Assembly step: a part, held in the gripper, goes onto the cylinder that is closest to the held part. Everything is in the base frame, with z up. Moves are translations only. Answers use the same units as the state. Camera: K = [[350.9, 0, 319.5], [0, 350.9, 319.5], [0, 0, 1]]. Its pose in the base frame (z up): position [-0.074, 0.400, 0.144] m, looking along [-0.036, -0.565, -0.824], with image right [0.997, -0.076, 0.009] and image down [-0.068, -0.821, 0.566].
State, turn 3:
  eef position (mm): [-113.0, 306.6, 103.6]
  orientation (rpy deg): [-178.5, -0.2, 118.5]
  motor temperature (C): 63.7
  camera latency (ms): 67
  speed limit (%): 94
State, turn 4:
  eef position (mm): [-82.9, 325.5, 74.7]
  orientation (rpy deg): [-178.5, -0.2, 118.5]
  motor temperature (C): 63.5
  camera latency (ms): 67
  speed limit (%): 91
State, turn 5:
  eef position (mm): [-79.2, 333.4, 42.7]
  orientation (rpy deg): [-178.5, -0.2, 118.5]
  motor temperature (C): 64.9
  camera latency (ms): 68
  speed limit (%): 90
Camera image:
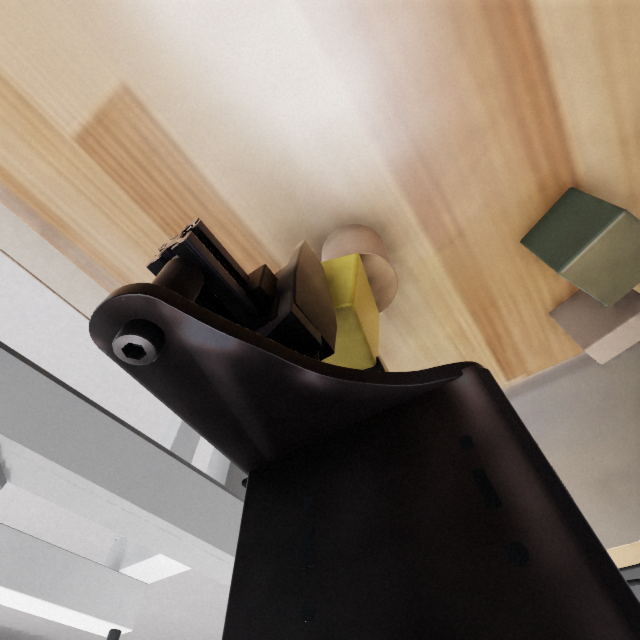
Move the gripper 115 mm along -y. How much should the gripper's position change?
[0.0, -115.0, 0.0]
